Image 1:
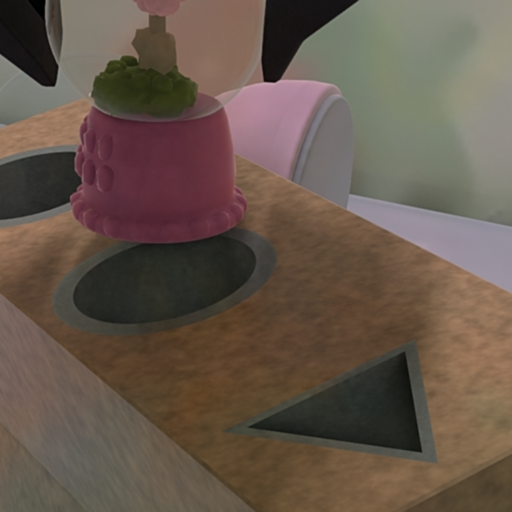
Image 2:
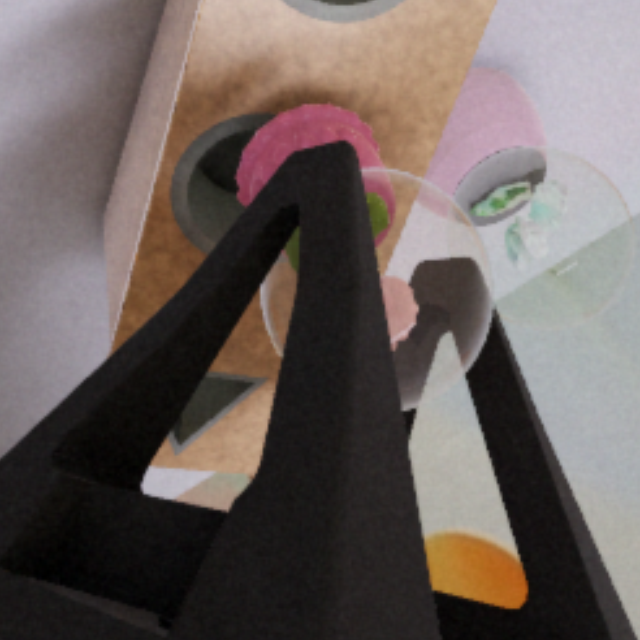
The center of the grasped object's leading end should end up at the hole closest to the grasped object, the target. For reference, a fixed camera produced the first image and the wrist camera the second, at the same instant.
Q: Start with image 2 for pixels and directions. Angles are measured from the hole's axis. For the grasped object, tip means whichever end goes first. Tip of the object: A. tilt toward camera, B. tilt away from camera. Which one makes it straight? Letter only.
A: B
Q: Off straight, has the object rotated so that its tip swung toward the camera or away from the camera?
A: Toward the camera
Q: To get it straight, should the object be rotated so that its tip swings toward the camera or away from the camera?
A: Away from the camera
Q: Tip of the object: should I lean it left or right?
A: Right.
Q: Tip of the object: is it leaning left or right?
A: Left.
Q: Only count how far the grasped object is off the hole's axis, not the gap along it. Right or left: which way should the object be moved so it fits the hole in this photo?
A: left
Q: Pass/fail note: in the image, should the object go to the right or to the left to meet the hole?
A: To the left
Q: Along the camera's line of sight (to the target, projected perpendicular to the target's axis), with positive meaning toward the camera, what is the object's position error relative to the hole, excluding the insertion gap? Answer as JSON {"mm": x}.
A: {"mm": 9.7}
